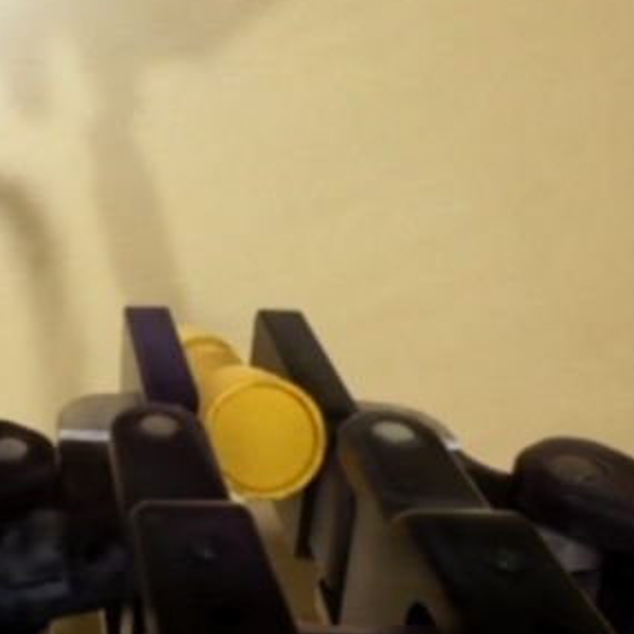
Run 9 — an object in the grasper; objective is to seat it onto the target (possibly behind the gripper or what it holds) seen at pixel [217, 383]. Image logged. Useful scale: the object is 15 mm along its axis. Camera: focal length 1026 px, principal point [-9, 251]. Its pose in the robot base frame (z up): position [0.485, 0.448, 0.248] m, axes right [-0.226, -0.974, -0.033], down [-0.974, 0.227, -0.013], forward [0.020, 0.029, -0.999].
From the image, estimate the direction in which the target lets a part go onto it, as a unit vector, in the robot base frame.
[0.00, 0.00, -1.00]
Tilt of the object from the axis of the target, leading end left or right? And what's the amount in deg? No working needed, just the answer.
0°
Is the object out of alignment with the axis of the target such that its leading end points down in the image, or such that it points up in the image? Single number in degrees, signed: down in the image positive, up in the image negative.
0
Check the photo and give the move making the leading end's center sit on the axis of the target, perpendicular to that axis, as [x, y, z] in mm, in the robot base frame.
[-0.4, -4.4, 0.0]
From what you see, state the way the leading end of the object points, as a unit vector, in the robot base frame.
[0.00, 0.00, -1.00]
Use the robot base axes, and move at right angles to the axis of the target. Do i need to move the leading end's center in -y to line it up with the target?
yes
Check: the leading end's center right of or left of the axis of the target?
left
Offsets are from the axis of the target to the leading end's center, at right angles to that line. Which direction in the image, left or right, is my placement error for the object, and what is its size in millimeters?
Left, 4 mm
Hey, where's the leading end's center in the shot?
[238, 420]
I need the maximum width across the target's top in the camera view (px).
66 px
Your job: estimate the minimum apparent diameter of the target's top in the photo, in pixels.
64 px
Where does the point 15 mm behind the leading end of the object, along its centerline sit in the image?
[263, 438]
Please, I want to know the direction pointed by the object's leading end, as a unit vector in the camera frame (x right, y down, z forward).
[0.04, 0.02, 1.00]
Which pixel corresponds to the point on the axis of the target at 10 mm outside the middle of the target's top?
[228, 389]
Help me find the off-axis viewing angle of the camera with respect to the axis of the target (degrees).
12°
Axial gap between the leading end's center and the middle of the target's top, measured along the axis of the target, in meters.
Hard to tell from nearly end-on: roughly 0.026 to 0.045 m. A side view would help.
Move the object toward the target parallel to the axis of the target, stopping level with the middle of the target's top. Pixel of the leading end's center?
[191, 386]
